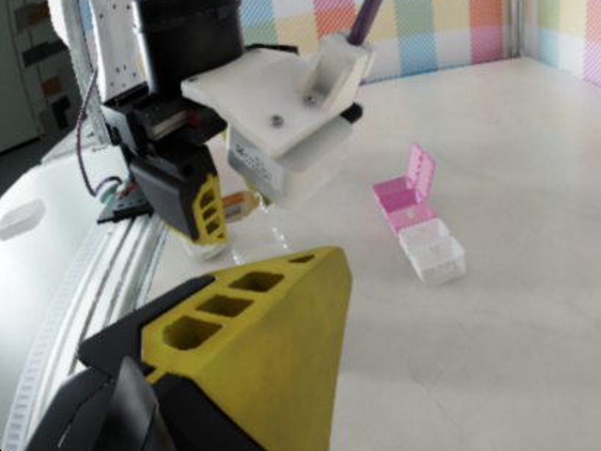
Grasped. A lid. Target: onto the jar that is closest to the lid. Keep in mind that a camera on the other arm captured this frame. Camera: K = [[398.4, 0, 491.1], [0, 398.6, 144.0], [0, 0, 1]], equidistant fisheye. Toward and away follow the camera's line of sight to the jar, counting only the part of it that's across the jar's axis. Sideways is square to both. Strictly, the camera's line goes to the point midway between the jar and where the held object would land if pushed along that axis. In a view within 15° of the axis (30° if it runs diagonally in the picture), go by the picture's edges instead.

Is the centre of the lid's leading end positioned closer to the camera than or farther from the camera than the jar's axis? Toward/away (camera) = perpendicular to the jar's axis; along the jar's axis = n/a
Farther
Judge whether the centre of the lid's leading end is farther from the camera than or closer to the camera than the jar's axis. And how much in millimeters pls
Farther, 18.1 mm
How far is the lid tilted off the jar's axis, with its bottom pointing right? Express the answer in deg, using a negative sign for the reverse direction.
-1.5
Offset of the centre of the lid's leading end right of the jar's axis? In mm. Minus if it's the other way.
-4.2
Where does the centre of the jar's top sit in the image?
(255, 240)
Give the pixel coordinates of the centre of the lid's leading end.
(241, 224)
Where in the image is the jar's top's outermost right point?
(278, 230)
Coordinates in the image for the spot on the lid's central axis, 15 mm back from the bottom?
(234, 205)
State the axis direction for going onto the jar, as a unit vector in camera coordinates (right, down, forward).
[0.04, 0.89, 0.45]
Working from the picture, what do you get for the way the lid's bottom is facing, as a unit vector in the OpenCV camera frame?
[-0.01, 0.89, 0.46]
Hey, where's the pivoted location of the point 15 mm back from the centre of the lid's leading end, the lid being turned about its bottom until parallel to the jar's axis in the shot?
(233, 205)
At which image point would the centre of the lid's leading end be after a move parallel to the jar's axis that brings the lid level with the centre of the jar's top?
(243, 229)
